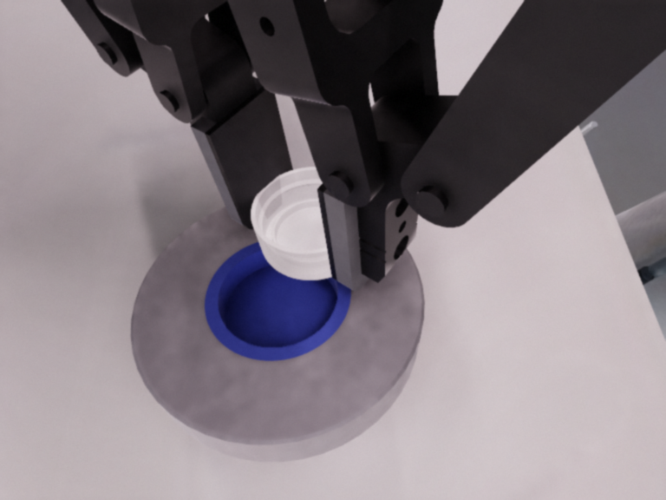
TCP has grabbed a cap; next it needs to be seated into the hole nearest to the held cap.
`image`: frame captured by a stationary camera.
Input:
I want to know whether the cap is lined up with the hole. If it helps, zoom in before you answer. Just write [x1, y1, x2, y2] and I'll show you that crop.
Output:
[160, 110, 500, 450]
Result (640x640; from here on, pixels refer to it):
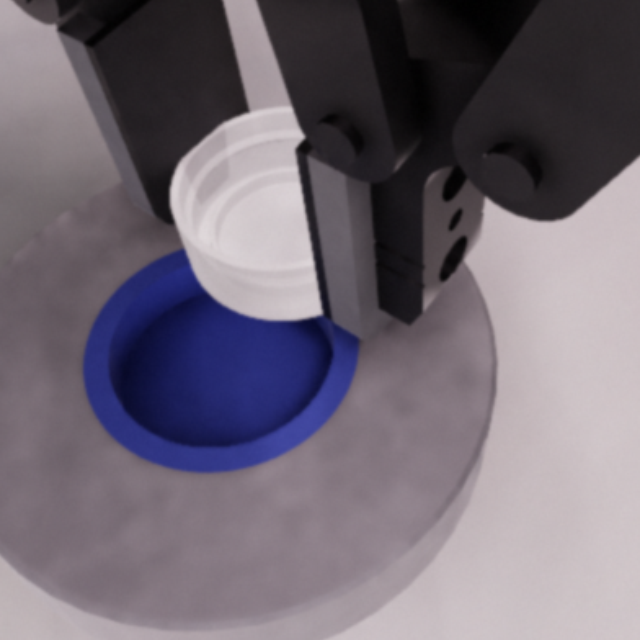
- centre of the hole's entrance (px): x=221, y=344
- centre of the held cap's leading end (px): x=290, y=240
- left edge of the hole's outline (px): x=108, y=364
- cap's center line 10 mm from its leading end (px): x=283, y=195
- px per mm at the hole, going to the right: 7.0
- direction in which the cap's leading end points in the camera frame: [0.07, 0.62, 0.78]
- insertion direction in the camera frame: [0.04, 0.63, 0.78]
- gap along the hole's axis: 2.0 mm
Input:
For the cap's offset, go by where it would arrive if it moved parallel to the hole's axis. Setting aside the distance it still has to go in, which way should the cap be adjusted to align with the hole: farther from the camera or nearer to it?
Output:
Nearer
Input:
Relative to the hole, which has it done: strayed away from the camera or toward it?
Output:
away
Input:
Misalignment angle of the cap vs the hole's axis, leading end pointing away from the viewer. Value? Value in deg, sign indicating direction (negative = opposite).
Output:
0
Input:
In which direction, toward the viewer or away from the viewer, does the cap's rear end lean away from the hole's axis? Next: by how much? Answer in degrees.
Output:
0 degrees
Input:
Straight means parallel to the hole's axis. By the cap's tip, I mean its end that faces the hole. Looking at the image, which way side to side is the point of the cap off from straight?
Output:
Right
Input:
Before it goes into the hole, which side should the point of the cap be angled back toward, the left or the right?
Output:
It should be angled back toward the left.
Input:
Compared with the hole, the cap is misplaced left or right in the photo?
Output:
Right
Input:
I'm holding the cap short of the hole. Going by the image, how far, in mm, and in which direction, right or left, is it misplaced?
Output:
12.8 mm, right
